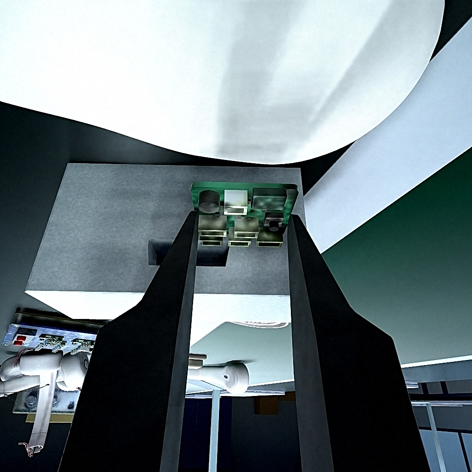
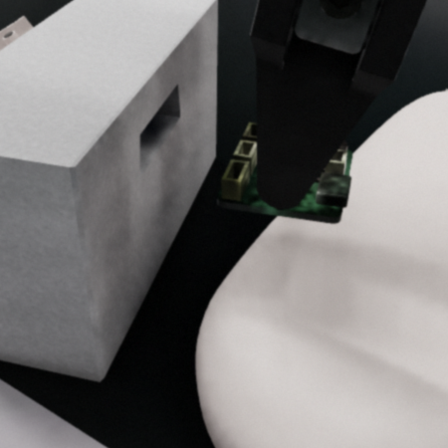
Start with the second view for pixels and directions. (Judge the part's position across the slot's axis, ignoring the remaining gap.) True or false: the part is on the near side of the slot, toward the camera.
True

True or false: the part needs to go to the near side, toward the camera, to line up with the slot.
False

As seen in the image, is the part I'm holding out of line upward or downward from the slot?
downward

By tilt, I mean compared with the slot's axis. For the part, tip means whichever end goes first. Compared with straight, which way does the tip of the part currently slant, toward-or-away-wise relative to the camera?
Away from the camera
